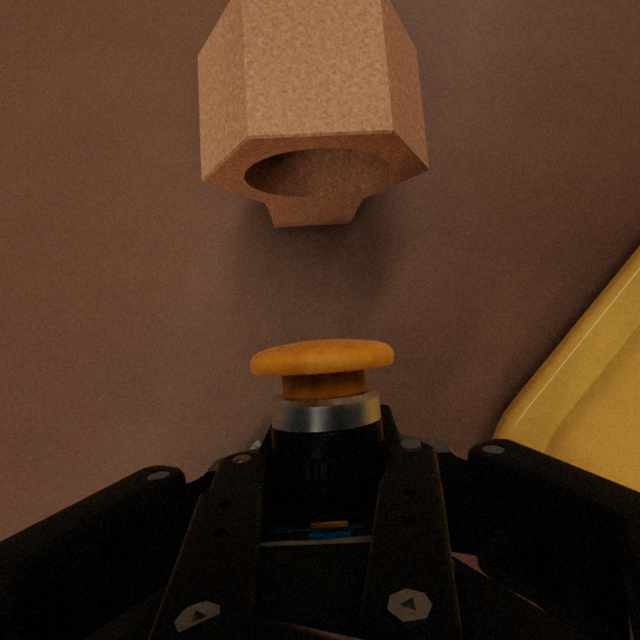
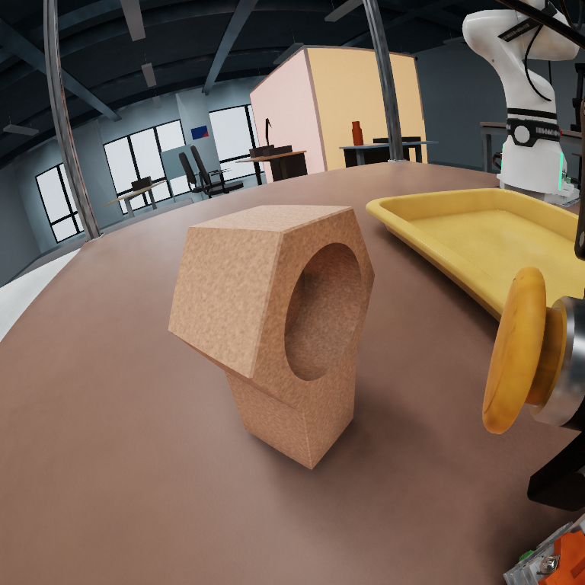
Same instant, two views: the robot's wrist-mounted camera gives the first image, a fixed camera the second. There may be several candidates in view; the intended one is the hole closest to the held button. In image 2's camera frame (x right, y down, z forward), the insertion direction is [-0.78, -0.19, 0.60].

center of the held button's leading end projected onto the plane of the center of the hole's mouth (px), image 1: (309, 171)
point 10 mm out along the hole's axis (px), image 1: (319, 208)
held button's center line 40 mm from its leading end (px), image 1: (331, 493)
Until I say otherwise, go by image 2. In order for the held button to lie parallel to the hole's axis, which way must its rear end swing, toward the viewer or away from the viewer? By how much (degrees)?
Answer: away, 1°
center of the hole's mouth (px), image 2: (330, 313)
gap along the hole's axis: 0.049 m
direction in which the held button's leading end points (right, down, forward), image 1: [-0.07, -0.98, 0.16]
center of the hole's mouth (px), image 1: (317, 176)
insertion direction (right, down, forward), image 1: [-0.07, -0.99, 0.14]
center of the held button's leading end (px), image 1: (321, 339)
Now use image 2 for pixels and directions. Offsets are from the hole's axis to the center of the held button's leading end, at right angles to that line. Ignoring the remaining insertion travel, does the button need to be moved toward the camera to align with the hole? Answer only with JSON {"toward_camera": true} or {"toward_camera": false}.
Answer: {"toward_camera": false}
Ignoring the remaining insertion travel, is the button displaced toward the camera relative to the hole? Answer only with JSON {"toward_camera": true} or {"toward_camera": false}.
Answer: {"toward_camera": true}
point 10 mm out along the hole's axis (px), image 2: (359, 321)
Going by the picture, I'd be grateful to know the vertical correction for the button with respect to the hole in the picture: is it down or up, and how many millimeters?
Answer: Down, 3 mm
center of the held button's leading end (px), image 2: (494, 345)
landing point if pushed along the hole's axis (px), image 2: (325, 303)
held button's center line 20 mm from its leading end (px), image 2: (567, 361)
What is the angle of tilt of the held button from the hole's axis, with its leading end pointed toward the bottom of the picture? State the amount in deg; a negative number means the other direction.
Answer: 1
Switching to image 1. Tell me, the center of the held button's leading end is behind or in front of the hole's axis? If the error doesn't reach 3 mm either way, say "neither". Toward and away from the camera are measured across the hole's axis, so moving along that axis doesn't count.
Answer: in front
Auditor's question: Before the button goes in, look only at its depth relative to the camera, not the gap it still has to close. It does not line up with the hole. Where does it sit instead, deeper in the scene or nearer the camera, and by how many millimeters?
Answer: Nearer the camera, 5 mm
